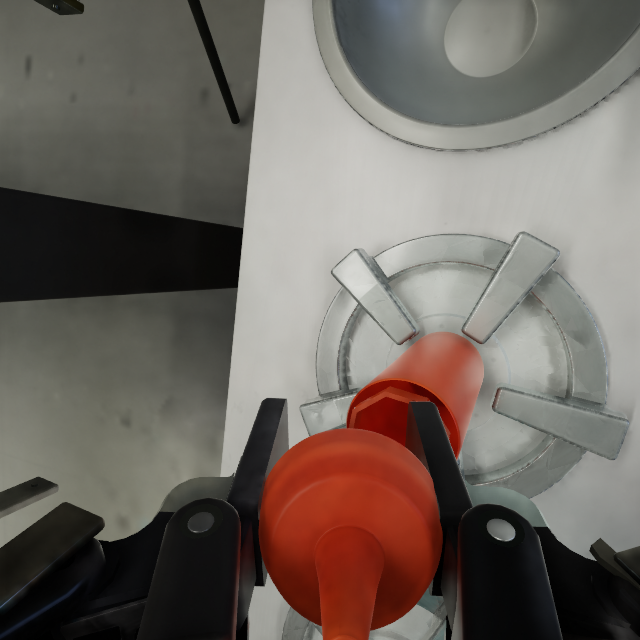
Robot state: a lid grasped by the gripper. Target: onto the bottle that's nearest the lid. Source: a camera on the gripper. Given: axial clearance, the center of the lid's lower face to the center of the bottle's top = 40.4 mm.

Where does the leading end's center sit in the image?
[349, 515]

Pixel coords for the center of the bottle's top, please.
[393, 442]

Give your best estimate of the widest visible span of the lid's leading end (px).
182

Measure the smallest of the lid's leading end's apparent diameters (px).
174

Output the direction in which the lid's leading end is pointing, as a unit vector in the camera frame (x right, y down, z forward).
[0.05, -0.06, 1.00]

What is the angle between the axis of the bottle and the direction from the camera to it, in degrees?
24

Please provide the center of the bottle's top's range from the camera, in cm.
12.9 cm

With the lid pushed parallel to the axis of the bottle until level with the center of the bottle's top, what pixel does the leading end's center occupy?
[395, 443]

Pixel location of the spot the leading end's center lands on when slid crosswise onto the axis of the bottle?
[346, 514]

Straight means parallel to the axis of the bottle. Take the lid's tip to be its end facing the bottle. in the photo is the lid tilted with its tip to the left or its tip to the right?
left

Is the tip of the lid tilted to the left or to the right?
The tip is tilted to the left.
